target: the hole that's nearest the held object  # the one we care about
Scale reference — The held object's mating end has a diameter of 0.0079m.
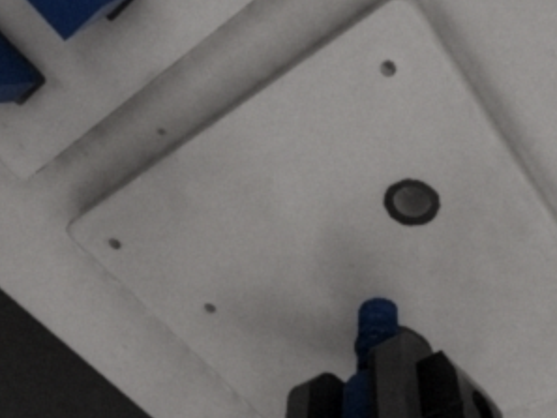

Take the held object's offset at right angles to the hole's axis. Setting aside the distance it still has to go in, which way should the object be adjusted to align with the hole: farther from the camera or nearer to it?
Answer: Nearer
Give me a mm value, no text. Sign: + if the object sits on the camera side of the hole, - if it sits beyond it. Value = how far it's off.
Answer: -7.8
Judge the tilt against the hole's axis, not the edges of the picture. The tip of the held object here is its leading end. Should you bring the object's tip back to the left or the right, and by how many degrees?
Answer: The right, 11°
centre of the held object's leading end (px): (378, 310)
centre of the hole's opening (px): (411, 203)
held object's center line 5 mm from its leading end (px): (378, 328)
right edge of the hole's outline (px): (430, 208)
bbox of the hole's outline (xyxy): [392, 186, 430, 219]
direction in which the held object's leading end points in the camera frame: [-0.01, -0.64, 0.77]
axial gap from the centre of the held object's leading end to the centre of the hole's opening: 29.3 mm
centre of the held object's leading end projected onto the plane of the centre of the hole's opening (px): (400, 229)
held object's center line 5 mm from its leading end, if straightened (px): (373, 327)
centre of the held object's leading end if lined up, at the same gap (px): (390, 282)
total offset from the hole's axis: 7.9 mm
